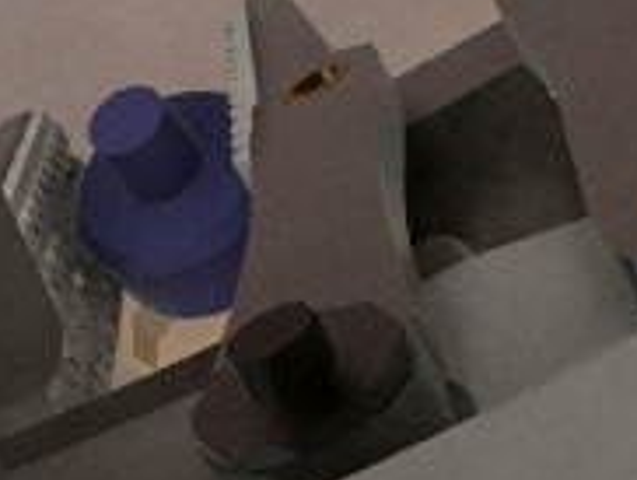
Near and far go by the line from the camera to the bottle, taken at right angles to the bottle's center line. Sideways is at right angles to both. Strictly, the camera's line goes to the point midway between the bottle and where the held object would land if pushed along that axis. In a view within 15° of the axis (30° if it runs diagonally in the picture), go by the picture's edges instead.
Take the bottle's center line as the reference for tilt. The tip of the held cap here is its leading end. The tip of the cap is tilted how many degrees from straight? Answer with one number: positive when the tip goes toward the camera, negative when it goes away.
-4.5°

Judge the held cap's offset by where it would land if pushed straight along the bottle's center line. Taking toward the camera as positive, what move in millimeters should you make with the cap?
2.0 mm

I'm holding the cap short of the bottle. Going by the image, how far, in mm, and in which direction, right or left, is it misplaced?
8.4 mm, right
